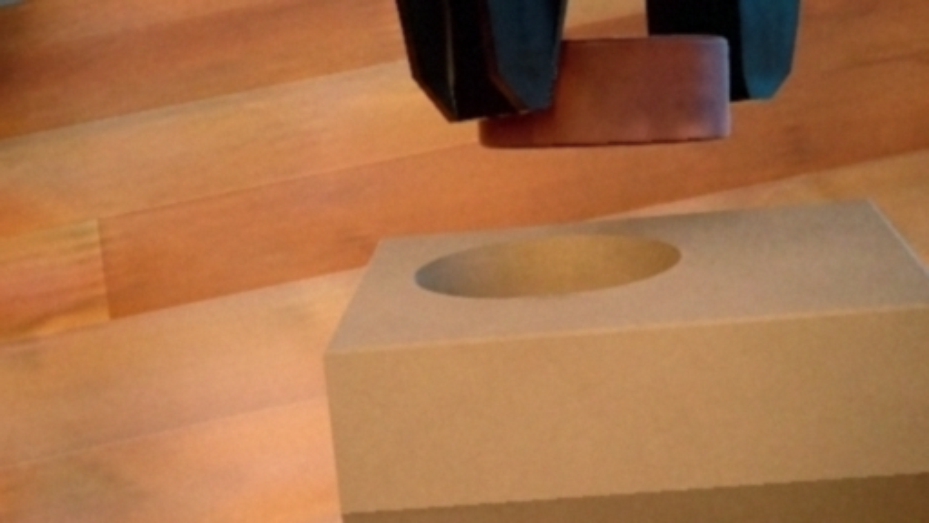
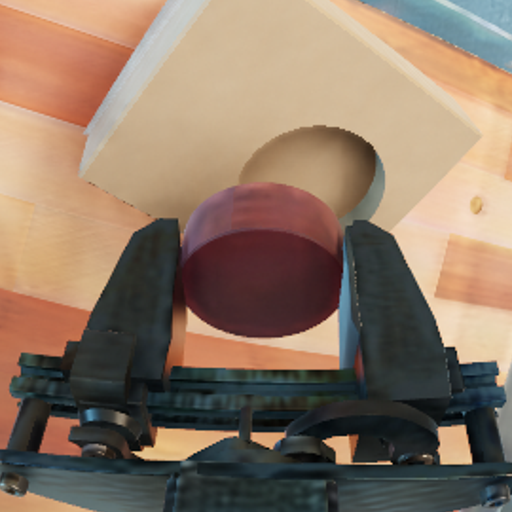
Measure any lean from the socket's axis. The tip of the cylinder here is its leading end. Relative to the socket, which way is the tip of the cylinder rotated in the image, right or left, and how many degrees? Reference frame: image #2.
Right, 8 degrees
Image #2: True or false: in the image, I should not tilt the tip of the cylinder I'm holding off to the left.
False
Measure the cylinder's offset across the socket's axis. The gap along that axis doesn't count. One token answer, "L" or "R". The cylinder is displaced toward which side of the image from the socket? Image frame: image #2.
L
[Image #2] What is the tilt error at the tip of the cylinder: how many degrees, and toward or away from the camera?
3° toward the camera
